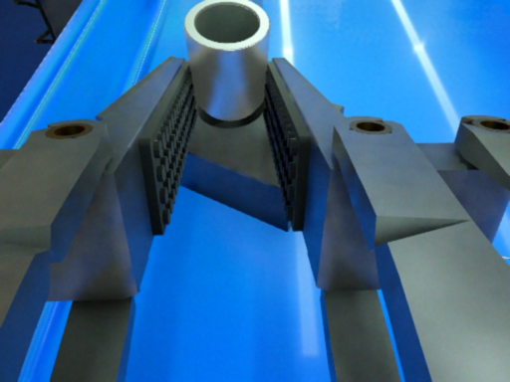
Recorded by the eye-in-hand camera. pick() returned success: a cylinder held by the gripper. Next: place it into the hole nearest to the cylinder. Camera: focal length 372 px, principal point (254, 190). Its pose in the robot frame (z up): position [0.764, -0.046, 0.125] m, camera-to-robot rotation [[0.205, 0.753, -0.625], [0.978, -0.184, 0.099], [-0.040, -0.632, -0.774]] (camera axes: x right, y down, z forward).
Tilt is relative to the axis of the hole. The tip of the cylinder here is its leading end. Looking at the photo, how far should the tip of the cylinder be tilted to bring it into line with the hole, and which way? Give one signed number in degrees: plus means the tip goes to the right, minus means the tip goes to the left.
3.2°
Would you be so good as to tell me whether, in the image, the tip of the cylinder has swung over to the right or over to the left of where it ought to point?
It has swung 3.2° over to the left.
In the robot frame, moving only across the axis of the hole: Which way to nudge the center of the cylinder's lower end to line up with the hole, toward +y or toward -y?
+y
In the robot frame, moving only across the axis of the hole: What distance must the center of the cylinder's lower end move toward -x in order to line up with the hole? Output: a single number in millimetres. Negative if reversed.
+11.6
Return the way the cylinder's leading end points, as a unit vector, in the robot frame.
[-0.16, -0.04, -0.99]
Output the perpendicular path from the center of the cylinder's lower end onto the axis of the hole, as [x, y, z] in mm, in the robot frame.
[-11.6, 1.2, 0.0]
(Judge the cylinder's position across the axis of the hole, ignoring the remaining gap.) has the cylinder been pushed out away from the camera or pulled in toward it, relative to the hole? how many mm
pulled in toward the camera, 11.7 mm
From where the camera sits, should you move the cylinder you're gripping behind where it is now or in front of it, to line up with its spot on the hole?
Behind
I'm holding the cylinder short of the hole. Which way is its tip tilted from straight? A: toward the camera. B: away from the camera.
B
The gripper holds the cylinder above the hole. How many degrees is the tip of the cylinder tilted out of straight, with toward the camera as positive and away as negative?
-8.9°
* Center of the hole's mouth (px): (230, 105)
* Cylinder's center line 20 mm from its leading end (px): (228, 53)
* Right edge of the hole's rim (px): (264, 102)
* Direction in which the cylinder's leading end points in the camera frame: [-0.03, 0.51, 0.86]
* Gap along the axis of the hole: 11.8 mm
